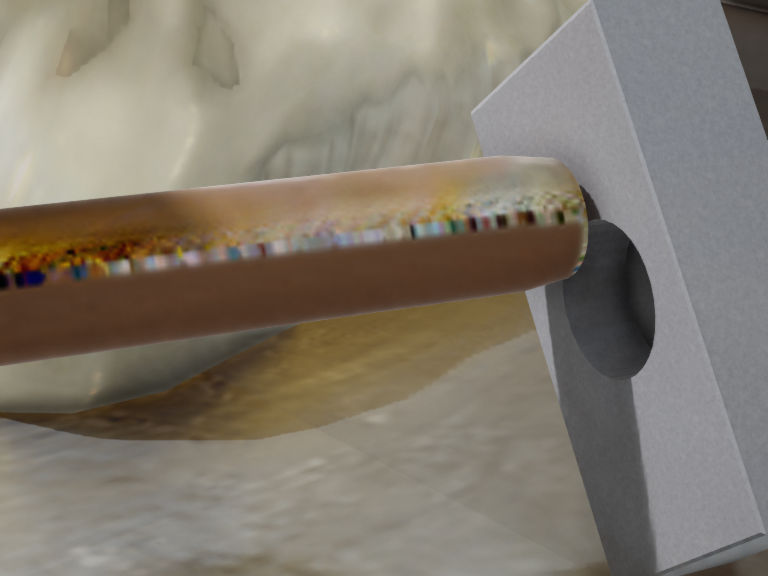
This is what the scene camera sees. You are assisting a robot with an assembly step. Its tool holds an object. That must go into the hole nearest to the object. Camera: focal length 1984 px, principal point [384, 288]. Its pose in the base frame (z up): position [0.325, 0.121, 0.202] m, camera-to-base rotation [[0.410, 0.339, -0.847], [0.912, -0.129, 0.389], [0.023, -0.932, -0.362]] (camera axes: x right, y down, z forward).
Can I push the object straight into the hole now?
No. Shift the object 17.5 mm toward the bottom of the picture and 8.9 mm to the near side. Then slide it straight in.

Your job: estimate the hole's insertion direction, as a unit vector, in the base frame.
[-0.06, 1.00, 0.00]

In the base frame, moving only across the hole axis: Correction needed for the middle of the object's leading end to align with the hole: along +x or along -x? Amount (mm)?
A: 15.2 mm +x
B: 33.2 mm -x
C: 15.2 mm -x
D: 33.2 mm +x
A

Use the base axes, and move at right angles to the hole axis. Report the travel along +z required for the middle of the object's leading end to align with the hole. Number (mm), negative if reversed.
-12.4

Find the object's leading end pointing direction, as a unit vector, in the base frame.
[-0.06, 1.00, -0.02]

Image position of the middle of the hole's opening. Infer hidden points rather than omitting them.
[607, 301]

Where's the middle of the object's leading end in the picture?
[562, 219]

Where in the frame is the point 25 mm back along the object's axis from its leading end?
[452, 233]

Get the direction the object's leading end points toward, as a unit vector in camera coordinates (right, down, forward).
[0.89, -0.13, 0.44]

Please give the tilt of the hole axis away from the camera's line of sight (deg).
57.6 degrees

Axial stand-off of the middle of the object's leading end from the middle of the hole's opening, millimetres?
1.5 mm

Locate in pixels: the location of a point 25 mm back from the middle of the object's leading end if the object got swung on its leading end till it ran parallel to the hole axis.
[453, 236]

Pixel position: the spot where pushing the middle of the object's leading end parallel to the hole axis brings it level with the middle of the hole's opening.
[568, 218]
